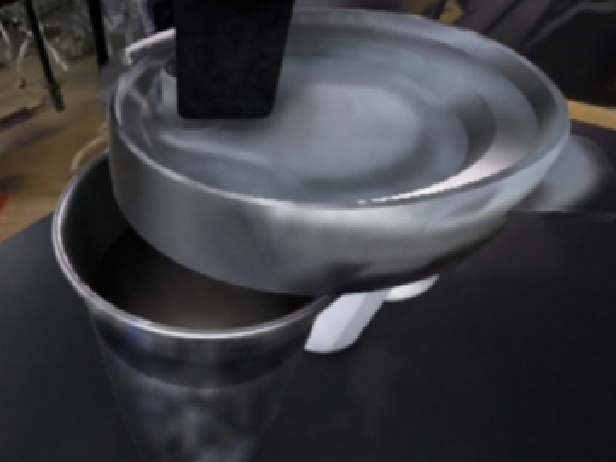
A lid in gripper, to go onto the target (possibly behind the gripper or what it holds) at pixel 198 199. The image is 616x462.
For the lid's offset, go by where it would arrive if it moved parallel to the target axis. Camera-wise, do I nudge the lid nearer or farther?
nearer

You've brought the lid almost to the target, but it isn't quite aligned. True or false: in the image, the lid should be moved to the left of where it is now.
True

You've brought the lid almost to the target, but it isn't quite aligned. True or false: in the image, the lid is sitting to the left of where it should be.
False
